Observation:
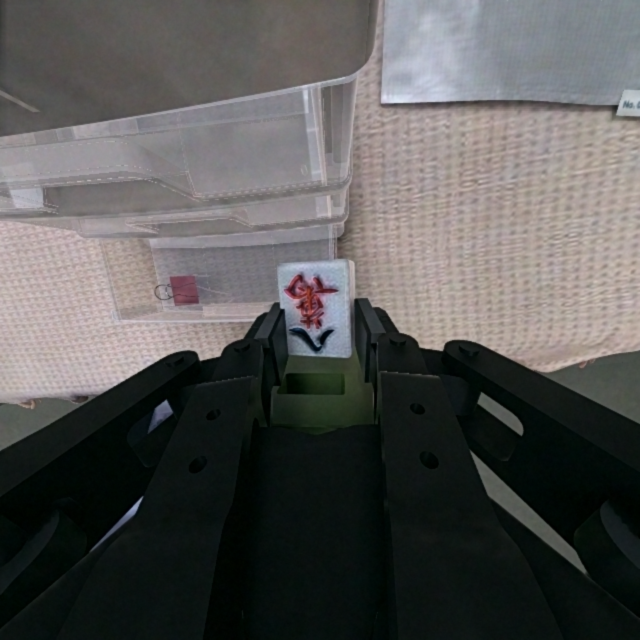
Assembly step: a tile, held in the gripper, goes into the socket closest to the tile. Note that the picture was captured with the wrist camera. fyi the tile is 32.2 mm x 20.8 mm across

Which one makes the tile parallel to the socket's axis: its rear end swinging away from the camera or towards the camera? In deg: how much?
towards, 1 degree
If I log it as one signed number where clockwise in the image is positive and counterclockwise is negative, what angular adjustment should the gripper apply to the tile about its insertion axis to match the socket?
-11°
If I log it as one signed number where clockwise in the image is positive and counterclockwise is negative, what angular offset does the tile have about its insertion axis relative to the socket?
11°
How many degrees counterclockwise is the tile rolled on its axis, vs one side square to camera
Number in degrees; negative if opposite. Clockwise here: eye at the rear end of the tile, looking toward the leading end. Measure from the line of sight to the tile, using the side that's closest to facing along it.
-17
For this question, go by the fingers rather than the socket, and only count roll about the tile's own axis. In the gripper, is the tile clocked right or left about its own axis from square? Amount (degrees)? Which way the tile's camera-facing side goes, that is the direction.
left, 14 degrees
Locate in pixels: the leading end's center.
(321, 349)
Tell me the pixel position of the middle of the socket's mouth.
(312, 382)
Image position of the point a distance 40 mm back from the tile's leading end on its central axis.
(317, 267)
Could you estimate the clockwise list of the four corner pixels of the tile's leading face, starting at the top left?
(283, 355), (299, 342), (356, 344), (350, 359)
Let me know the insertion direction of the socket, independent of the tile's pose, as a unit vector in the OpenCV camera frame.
[0.04, 0.97, 0.22]
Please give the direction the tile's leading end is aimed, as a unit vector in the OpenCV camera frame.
[0.05, 0.98, 0.20]
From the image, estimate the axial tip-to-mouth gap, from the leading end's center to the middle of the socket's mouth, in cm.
1.78 cm
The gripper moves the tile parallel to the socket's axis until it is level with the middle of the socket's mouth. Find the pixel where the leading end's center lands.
(323, 382)
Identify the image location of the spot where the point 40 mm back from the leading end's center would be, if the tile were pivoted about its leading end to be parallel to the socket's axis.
(318, 267)
